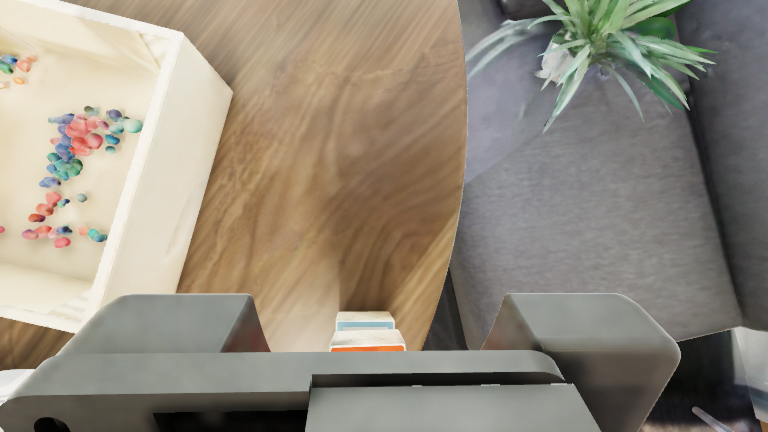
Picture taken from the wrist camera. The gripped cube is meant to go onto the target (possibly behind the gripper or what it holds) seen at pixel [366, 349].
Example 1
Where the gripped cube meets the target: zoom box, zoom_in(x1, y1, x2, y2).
zoom_in(290, 300, 420, 430)
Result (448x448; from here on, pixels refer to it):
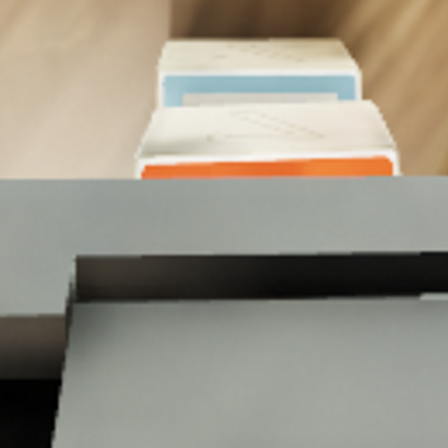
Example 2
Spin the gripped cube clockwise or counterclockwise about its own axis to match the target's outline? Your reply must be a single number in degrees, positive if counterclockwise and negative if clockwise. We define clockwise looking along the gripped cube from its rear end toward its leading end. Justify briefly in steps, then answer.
Across its leading end, its midline runs from (155, 223) to (378, 212)
Matched to the target, that would run from (155, 220) to (378, 214)
So it's rolled about 1° counterclockwise
Answer: -1
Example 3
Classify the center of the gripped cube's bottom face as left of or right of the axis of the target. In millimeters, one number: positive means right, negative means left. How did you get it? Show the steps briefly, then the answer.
Leading end at (267, 217), target at (262, 171)
Gap along the axis ≈ 14.3 mm
Pushed straight on, it lands at (266, 185)
Its miss has a component of 3.9 px right
Scale that way ≈ 6.95 px/mm
Offset = 3.9 / 6.95 = 0.6 mm
Answer: 0.6
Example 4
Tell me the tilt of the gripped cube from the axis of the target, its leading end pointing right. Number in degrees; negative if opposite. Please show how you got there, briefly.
Leading end at (267, 217)
10 mm back along its center line: (268, 243)
If it were straight, that would be at (268, 244)
The difference has a component of 0.3 px left
At about 8.04 px/mm, that's 0.3 / 8.04 = 0.0 mm
Its rear end leans asin(0.0 / 10) = 0° that way
Answer: 0
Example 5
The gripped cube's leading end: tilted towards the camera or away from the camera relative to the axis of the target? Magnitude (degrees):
0 deg
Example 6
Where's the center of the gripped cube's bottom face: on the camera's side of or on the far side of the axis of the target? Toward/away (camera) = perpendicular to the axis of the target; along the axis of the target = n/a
Far side
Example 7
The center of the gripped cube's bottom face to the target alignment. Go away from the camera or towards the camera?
Towards
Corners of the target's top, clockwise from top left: (162, 75), (360, 70), (362, 267), (162, 273)
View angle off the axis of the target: 16 deg
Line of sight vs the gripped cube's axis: 17 deg
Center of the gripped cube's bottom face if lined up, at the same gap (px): (262, 202)
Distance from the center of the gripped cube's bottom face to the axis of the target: 2.1 mm
